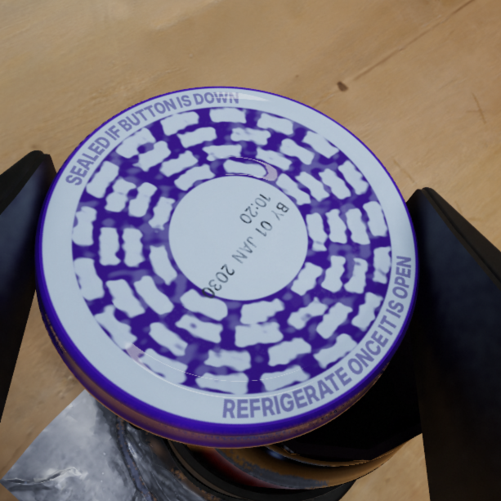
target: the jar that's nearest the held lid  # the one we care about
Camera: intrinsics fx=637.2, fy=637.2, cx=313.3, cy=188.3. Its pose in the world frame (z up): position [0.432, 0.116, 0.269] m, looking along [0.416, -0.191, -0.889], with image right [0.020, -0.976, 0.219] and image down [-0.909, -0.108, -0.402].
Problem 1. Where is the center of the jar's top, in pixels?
(342, 313)
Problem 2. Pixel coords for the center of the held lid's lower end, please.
(234, 252)
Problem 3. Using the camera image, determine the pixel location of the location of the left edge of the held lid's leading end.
(38, 238)
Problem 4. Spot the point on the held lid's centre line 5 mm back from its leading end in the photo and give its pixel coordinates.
(238, 240)
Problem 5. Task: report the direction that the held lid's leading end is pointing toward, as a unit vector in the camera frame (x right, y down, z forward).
[-0.22, 0.52, 0.83]
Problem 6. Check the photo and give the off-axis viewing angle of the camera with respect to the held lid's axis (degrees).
26
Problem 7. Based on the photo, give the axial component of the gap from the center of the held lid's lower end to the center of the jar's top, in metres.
0.0243
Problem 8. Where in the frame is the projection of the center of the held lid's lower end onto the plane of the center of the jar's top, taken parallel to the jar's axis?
(222, 288)
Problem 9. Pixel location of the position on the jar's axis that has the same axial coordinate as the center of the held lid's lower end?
(376, 283)
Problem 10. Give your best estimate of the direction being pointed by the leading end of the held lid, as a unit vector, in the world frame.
[-0.13, 0.00, -0.99]
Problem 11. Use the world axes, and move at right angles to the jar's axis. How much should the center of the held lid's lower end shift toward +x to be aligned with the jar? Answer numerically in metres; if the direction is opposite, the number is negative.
-0.0034
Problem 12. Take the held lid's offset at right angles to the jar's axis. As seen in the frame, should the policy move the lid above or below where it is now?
Below
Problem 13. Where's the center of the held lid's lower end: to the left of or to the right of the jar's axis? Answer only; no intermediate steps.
left
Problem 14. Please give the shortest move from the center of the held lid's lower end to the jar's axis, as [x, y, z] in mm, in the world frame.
[-3.4, -26.6, 0.0]
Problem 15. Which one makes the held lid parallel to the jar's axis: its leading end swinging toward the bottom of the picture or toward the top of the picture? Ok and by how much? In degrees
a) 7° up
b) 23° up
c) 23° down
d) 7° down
a
